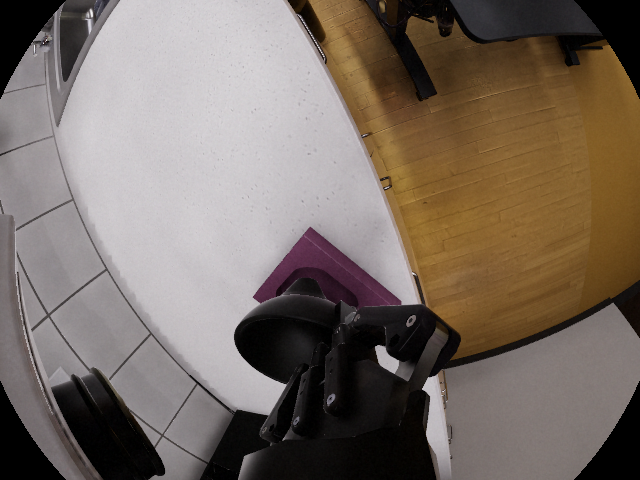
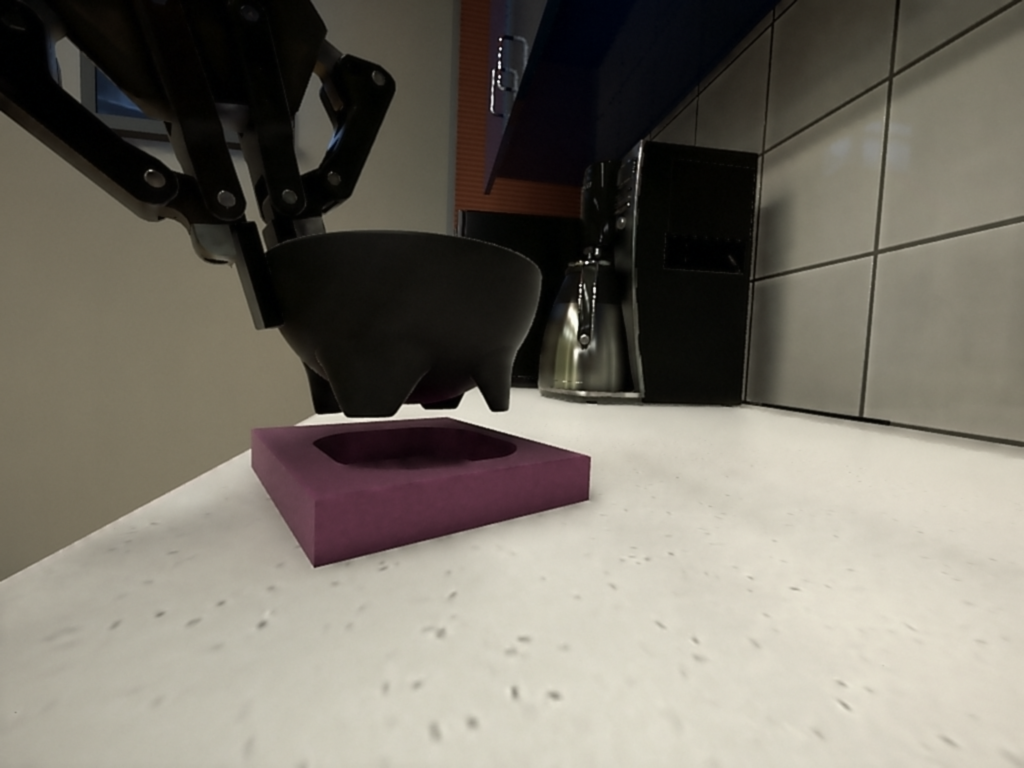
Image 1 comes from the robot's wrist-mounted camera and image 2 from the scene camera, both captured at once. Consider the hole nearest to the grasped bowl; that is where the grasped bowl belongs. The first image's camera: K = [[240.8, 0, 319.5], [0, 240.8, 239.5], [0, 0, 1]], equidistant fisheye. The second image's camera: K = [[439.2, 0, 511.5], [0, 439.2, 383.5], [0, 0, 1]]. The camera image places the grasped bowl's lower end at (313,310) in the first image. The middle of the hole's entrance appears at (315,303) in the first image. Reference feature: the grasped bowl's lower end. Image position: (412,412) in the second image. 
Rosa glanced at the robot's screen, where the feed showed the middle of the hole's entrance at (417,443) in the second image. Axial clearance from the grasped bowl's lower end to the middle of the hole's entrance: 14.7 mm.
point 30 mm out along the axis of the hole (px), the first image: (307,322)
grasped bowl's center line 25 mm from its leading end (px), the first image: (308,329)
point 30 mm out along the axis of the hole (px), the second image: (418,379)
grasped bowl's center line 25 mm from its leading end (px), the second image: (411,358)
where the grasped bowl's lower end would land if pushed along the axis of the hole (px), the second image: (411,444)
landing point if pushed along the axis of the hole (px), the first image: (316,301)
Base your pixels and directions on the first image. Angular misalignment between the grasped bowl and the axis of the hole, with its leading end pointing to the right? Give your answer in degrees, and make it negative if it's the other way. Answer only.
-5.6
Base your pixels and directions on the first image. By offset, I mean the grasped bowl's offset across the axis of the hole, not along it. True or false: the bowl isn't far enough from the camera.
True
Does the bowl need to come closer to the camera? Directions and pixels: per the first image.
No.
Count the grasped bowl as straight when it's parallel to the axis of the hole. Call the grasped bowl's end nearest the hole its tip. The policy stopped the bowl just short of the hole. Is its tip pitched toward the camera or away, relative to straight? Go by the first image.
Its tip is pitched toward the camera.
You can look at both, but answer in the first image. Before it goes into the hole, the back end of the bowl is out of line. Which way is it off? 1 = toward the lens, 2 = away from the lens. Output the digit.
2
